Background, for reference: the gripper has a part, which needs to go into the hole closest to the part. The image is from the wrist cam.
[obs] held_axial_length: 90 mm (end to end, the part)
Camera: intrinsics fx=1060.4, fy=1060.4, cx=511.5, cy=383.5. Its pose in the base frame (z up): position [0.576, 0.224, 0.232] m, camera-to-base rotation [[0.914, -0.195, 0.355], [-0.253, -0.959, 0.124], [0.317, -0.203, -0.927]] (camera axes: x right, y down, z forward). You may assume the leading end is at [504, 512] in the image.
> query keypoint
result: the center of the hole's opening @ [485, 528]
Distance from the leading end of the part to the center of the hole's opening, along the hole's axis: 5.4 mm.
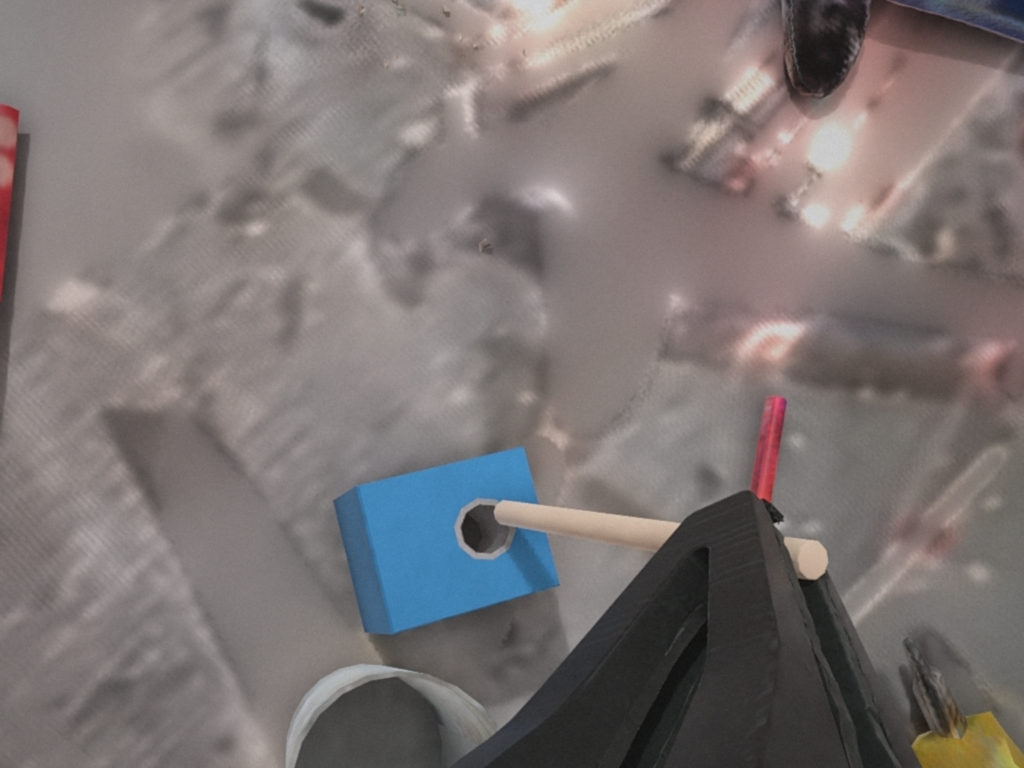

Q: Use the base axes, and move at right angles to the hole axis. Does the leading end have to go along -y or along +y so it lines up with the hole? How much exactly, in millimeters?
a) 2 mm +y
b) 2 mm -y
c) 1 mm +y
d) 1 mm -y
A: b
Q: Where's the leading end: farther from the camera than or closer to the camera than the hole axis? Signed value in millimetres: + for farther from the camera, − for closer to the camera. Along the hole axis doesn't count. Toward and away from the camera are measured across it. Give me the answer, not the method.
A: 3
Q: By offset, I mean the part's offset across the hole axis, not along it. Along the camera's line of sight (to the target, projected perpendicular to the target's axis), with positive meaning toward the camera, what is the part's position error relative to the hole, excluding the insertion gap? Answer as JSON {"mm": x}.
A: {"mm": -3}
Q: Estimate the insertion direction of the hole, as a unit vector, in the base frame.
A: [0.00, 0.00, -1.00]
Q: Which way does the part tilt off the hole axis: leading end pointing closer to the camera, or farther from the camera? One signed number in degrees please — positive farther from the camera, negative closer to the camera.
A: -4
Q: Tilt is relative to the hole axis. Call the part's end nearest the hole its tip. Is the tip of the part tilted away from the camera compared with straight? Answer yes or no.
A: no
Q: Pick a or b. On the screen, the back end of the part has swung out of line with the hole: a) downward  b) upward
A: a
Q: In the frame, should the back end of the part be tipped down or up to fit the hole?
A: up
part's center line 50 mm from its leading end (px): [637, 533]
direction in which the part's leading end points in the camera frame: [-0.42, 0.05, 0.91]
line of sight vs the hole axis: 18°
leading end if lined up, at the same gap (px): [493, 526]
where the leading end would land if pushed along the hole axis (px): [495, 514]
